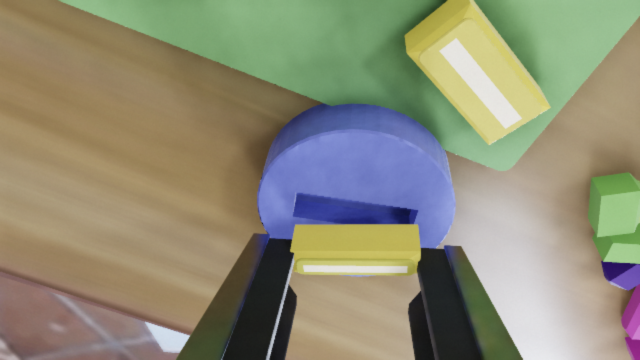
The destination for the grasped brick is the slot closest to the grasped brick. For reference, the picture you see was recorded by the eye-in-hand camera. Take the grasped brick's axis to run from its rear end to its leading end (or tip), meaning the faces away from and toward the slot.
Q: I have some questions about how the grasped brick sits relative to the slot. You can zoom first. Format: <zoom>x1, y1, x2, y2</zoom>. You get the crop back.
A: <zoom>240, 120, 440, 320</zoom>
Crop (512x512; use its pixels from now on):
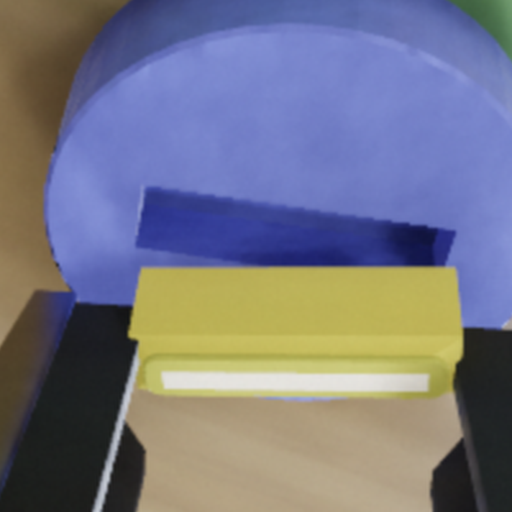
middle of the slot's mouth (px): (292, 239)
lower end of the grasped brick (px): (297, 295)
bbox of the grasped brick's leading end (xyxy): [141, 267, 456, 322]
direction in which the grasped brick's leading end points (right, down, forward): [0.09, -0.62, 0.78]
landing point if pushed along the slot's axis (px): (299, 254)

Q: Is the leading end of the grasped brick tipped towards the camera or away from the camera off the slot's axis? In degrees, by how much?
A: away, 1 degree

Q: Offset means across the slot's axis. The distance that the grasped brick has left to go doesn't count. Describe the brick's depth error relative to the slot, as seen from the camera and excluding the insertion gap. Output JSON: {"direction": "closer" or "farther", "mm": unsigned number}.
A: {"direction": "farther", "mm": 2}

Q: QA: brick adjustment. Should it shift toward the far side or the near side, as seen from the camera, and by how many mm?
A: Near side, 2 mm

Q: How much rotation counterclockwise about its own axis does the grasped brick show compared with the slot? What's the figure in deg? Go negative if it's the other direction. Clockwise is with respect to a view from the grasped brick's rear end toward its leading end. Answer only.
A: 12

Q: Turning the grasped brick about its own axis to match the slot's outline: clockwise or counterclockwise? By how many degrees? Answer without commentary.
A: clockwise, 12 degrees

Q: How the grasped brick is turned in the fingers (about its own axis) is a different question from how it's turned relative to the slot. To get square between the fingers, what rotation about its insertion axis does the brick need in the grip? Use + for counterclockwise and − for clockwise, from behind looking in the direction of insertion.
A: -5°

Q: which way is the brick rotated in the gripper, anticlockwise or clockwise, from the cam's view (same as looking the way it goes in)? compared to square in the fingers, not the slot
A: anticlockwise

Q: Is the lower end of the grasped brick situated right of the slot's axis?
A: yes
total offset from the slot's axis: 2 mm
